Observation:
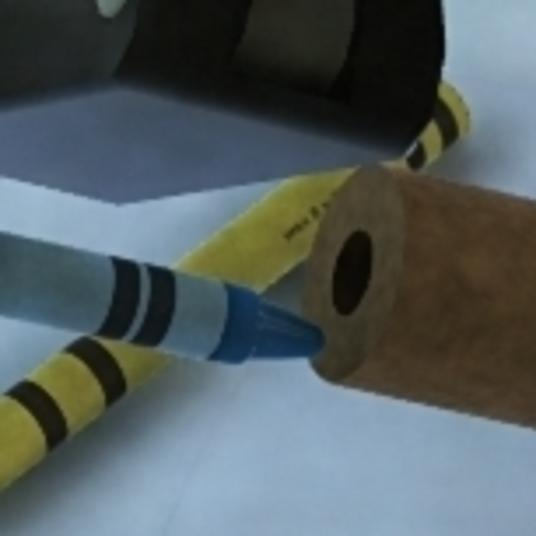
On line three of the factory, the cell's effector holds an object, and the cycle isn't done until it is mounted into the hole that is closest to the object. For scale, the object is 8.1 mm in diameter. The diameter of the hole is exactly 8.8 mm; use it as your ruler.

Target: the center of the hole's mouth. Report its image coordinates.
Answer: (352, 272)
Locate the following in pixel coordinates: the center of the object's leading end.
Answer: (322, 344)
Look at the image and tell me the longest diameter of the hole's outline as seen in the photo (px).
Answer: 89
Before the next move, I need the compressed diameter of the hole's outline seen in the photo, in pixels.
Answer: 37
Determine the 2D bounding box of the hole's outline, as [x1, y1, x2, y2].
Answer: [331, 229, 372, 315]
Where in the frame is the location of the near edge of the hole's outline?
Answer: (370, 276)
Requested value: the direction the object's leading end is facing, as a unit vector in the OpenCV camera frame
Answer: [0.90, 0.20, 0.40]
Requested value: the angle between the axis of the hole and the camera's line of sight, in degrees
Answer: 65
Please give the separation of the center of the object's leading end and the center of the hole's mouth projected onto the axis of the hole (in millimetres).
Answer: 2.8
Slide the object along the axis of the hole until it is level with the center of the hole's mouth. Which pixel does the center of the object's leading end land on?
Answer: (347, 349)
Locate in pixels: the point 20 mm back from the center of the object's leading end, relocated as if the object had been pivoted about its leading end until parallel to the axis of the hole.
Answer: (140, 303)
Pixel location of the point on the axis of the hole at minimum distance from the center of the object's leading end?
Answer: (327, 266)
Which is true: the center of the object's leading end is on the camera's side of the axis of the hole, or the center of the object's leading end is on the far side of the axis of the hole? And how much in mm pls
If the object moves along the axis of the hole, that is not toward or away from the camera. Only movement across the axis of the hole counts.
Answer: 2.9 mm to the camera's side
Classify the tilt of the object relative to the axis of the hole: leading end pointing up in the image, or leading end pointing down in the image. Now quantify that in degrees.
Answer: 0 deg
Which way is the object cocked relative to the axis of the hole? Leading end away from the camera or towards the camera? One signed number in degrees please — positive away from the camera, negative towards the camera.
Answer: 0
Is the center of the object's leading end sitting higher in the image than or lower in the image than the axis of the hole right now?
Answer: lower
